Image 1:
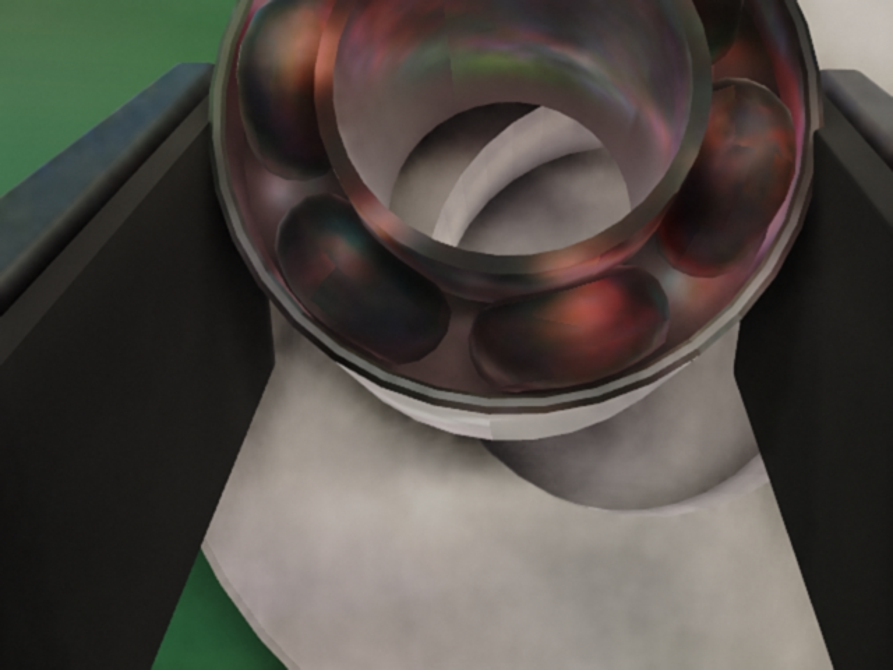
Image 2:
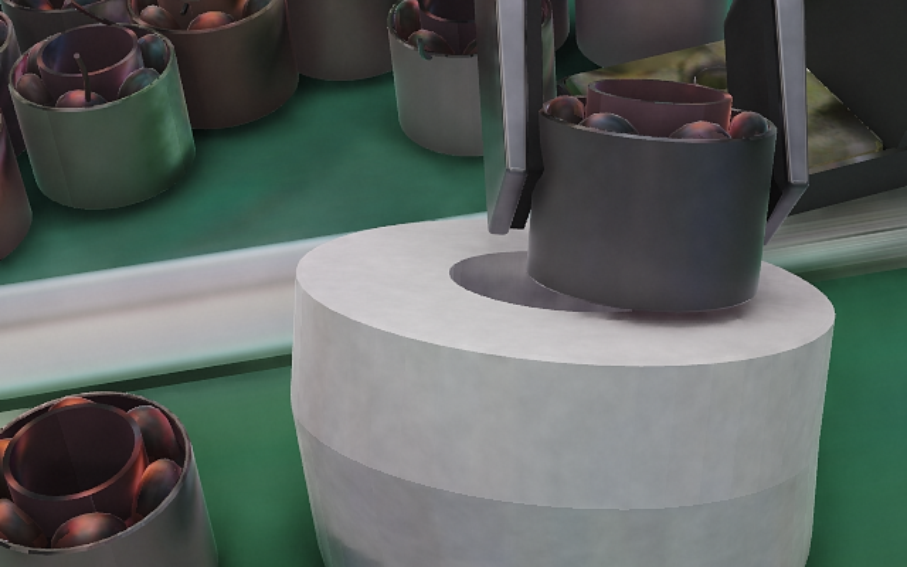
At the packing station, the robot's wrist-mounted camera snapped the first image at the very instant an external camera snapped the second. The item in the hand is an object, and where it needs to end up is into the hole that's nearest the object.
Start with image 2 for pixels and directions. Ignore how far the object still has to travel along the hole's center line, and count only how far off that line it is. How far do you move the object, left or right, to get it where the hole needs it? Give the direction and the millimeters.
15 mm left
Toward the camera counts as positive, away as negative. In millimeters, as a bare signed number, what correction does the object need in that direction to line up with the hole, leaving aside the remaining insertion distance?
-4
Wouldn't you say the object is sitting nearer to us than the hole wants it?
Yes
